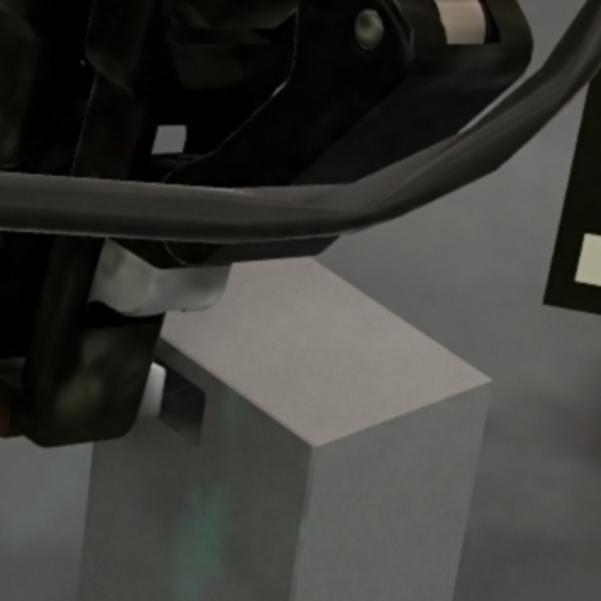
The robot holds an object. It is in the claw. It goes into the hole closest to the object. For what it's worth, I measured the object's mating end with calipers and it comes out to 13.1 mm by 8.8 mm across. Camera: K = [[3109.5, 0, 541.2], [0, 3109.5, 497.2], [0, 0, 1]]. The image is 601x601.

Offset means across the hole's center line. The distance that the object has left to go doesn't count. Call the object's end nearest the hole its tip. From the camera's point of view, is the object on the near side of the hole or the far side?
The far side.
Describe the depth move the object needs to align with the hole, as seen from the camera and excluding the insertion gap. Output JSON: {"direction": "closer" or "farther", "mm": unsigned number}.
{"direction": "closer", "mm": 2}
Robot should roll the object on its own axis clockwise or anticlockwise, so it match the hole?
clockwise
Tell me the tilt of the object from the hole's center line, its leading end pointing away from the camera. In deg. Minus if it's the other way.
+6.7
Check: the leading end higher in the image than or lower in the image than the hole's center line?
Higher
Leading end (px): (136, 381)
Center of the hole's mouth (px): (173, 399)
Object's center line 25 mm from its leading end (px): (17, 396)
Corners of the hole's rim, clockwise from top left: (147, 349), (206, 392), (199, 448), (140, 405)
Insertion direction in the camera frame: [0.69, -0.29, 0.66]
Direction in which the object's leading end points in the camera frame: [0.66, -0.12, 0.74]
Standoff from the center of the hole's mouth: 5 mm
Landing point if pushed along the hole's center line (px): (158, 374)
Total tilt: 11.1°
